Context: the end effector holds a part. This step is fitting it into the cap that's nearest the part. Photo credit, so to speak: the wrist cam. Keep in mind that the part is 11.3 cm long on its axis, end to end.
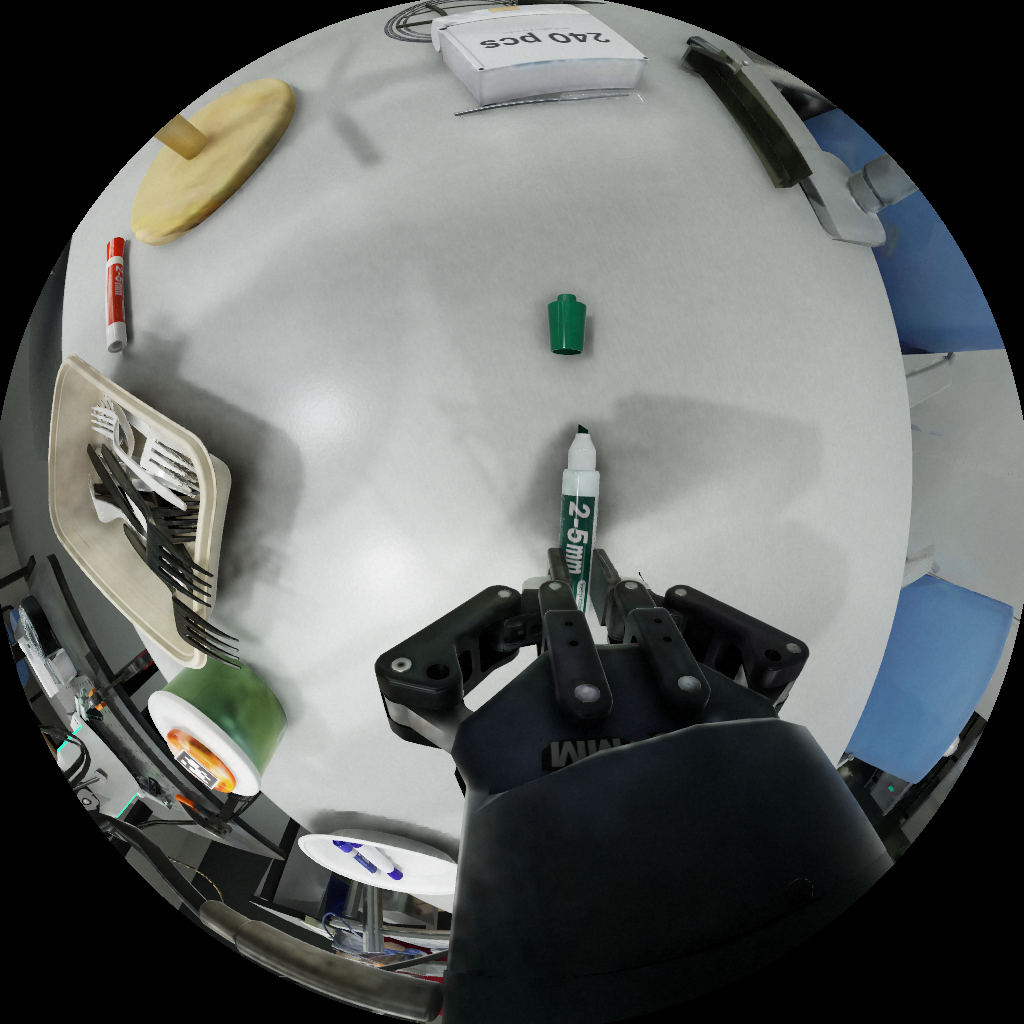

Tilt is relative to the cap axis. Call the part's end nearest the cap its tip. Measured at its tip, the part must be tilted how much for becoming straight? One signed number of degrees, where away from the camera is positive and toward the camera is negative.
-7°
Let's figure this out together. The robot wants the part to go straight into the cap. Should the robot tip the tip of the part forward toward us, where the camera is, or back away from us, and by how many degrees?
Forward toward us, 7 degrees.
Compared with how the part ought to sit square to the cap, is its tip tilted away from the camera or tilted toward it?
Away from the camera
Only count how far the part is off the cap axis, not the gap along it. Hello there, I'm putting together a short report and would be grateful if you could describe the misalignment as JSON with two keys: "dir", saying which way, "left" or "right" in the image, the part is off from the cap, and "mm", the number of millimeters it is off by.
{"dir": "right", "mm": 7}
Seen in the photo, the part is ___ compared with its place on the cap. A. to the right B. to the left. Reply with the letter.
A
